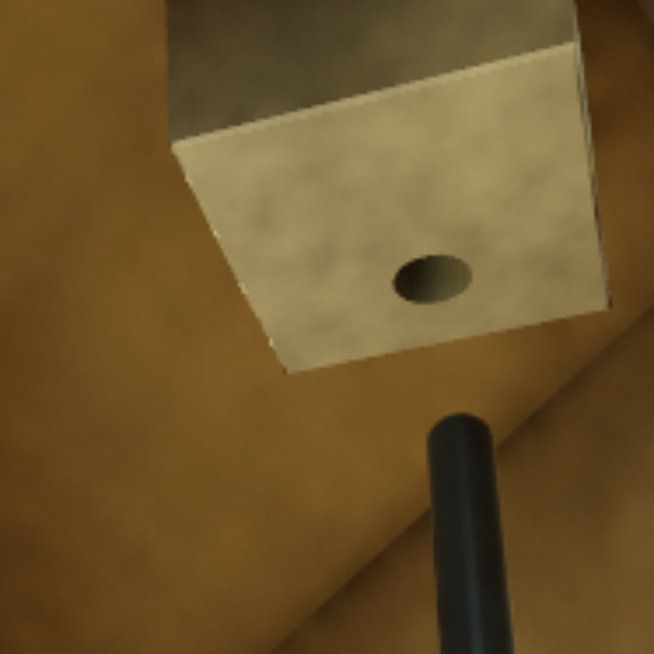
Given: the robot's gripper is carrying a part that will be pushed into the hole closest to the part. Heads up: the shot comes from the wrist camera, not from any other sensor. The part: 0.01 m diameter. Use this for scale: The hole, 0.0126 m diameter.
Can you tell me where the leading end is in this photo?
[458, 429]
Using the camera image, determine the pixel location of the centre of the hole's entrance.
[432, 279]
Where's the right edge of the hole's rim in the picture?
[472, 274]
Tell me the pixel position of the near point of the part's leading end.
[457, 406]
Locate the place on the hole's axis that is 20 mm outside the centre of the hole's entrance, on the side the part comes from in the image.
[440, 389]
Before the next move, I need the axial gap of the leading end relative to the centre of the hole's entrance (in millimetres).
33.3 mm
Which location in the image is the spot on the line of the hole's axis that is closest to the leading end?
[446, 464]
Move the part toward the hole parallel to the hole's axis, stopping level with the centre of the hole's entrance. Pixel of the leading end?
[443, 238]
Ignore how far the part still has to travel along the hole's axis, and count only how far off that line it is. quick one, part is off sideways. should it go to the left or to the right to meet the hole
to the left
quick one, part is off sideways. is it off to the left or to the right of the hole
to the right
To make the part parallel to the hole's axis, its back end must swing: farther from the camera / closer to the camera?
Farther
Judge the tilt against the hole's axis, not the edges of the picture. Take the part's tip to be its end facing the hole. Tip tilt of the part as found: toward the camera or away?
As found, the tip is tilted 16° away from the camera.
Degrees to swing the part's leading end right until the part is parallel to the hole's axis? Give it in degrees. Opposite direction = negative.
0
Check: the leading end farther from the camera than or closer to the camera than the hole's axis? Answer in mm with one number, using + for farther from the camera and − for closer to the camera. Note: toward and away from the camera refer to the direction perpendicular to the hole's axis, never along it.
-10.1
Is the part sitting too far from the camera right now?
No
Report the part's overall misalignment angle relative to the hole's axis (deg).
16°
